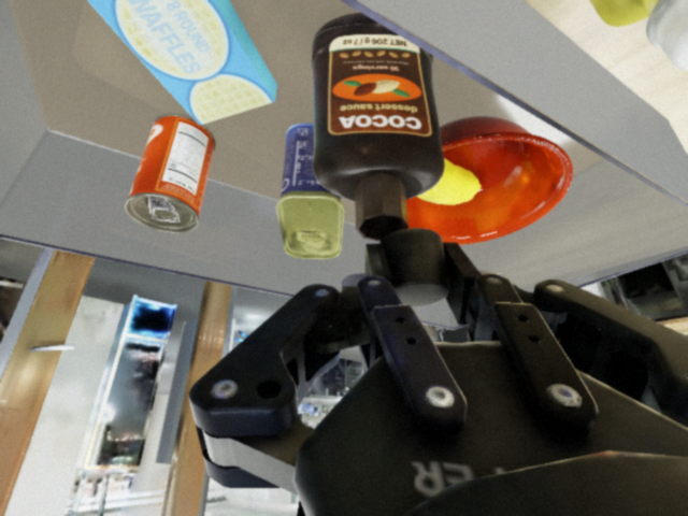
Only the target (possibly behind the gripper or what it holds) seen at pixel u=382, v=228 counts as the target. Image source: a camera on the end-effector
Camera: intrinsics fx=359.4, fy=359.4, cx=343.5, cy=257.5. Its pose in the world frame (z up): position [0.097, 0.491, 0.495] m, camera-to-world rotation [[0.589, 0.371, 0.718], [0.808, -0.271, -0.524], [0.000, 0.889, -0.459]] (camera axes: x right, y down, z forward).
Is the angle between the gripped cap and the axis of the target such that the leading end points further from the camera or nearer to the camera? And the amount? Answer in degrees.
0 degrees
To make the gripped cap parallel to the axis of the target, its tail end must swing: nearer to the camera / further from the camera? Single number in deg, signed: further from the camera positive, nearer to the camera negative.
0
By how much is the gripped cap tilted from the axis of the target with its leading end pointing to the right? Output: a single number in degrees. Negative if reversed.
-1
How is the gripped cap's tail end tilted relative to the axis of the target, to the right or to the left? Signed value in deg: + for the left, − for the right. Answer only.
-1
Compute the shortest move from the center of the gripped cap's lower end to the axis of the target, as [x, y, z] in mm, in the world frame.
[-9.2, -9.2, 0.0]
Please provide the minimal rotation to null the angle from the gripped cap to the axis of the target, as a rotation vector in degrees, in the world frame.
[1, 0, 0]
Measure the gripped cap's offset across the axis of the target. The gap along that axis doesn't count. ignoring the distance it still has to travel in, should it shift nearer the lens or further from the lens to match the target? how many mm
nearer the lens, 4.1 mm
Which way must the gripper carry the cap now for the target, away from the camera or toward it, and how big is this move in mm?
Toward the camera, 4.1 mm.
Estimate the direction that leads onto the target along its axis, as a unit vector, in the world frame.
[0.00, 0.00, -1.00]
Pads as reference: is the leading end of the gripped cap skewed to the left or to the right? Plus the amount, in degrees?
0 degrees
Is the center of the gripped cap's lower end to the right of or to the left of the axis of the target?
Right
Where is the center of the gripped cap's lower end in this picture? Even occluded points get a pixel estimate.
x=409, y=244
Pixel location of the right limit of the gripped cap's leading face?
x=442, y=241
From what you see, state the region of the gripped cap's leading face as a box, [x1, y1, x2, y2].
[378, 227, 442, 259]
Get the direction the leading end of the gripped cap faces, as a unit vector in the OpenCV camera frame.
[-0.01, -0.89, 0.46]
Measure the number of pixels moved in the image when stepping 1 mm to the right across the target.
2.1
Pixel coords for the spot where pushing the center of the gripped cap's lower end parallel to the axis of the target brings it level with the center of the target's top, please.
x=408, y=230
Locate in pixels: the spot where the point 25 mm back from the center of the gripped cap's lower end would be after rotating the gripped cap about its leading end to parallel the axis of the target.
x=414, y=293
